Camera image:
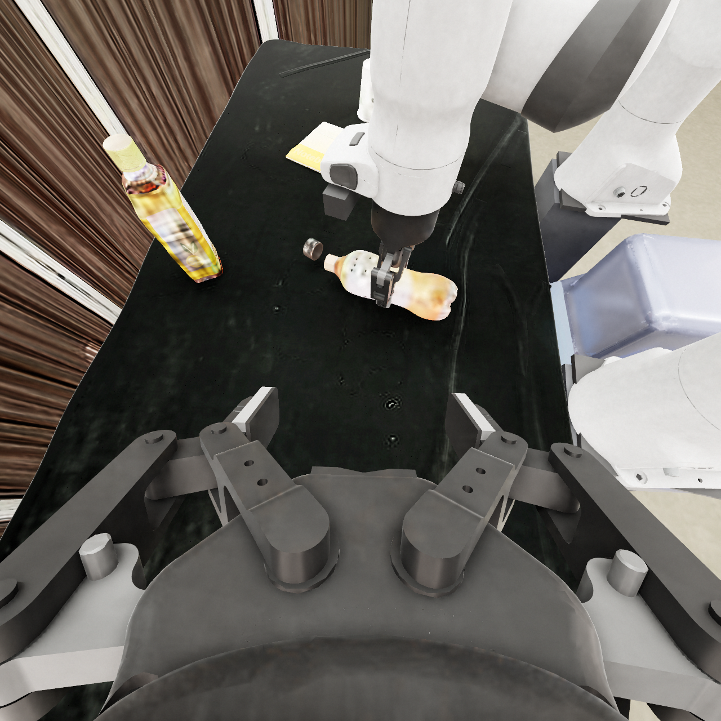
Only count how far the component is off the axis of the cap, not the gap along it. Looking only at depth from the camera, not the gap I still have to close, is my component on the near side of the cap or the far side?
It's on the near side.

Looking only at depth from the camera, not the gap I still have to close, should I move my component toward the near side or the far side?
Toward the far side.

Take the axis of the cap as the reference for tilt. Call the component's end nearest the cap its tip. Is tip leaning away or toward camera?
toward

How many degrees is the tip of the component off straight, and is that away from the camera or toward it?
6°, toward the camera

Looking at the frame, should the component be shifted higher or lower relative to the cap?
Higher

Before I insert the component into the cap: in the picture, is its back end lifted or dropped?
Lifted

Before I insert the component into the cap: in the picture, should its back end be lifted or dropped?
Dropped

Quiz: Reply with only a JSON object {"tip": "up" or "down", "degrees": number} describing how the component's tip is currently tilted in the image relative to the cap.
{"tip": "down", "degrees": 10}
